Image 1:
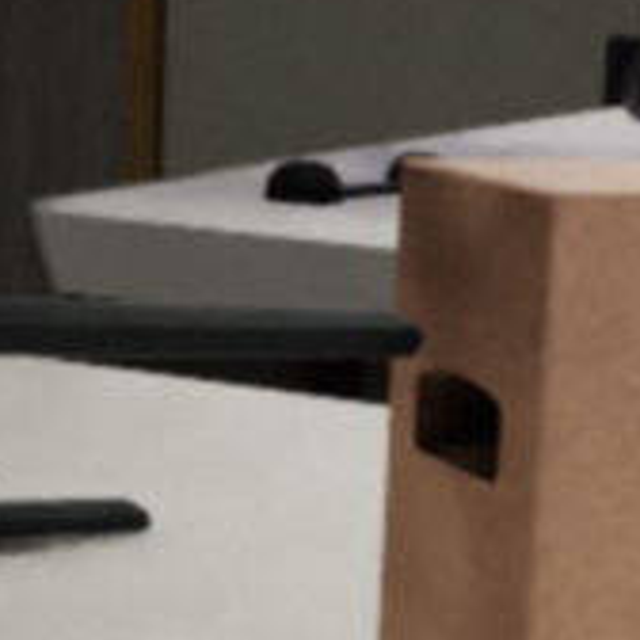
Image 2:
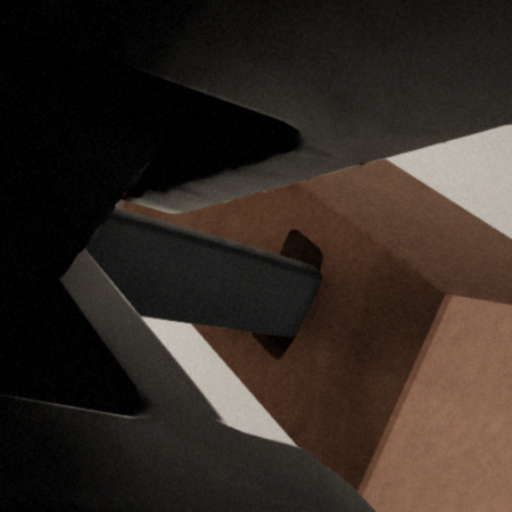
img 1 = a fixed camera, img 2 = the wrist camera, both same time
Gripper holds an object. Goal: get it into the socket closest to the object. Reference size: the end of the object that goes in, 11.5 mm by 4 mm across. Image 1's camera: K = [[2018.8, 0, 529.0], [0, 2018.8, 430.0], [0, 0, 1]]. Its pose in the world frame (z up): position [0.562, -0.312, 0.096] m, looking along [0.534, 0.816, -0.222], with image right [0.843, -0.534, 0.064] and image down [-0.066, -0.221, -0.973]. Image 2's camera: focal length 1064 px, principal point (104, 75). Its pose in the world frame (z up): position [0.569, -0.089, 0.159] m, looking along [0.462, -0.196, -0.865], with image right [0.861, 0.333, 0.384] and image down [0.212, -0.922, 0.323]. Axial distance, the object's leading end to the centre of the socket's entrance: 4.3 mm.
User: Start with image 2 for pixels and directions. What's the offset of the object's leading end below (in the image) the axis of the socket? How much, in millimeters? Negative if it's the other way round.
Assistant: +0.6

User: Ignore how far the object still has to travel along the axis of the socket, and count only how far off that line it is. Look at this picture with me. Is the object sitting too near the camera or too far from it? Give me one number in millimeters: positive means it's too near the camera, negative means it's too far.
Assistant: +9.5 mm

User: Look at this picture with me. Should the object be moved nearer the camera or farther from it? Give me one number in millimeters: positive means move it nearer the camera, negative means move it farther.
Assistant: -9.5 mm

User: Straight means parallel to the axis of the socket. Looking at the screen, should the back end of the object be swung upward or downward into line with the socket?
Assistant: downward

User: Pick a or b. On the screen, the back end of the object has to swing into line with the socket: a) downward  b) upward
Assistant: a

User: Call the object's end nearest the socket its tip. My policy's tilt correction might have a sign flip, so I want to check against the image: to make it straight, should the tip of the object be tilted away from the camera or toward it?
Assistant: The tip should be tilted toward the camera.

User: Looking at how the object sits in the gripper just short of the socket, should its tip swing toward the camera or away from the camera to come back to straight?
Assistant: Its tip should swing 4° toward the camera.
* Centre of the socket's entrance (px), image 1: (456, 420)
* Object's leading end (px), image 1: (407, 331)
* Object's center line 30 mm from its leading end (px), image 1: (122, 324)
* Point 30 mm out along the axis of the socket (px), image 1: (184, 441)
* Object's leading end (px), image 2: (307, 303)
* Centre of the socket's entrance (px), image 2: (287, 295)
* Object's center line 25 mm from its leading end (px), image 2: (156, 270)
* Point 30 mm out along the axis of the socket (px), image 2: (103, 268)
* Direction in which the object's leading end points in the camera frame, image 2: [0.82, 0.26, 0.52]
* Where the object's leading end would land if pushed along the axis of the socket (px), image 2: (333, 306)
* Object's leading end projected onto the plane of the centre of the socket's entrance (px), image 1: (444, 329)

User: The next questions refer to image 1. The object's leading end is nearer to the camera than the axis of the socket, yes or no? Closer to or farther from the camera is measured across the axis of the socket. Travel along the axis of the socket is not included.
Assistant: No

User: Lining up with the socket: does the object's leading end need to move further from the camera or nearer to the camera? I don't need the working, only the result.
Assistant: Nearer

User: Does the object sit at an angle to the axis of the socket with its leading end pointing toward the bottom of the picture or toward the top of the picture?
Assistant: Down

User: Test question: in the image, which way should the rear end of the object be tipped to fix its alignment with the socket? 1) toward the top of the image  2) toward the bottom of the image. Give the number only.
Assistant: 2
